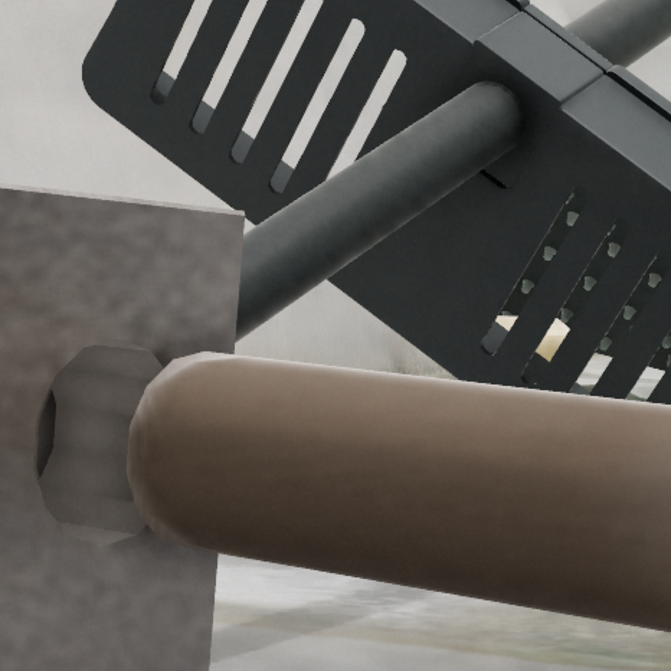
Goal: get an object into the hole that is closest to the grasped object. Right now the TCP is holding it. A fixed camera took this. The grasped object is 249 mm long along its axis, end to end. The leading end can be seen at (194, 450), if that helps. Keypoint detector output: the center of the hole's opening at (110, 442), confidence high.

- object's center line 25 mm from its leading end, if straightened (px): (339, 470)
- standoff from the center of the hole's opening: 6.6 mm
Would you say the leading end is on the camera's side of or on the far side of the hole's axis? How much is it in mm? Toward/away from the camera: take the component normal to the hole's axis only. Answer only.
8.9 mm to the far side
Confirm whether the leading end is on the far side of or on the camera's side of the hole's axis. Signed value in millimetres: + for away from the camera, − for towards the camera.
8.9
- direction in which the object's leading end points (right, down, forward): [-0.79, -0.14, 0.59]
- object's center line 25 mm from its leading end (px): (340, 470)
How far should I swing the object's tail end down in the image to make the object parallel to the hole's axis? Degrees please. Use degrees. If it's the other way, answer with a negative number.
0
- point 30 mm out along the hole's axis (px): (283, 467)
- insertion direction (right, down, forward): [-0.79, -0.14, 0.60]
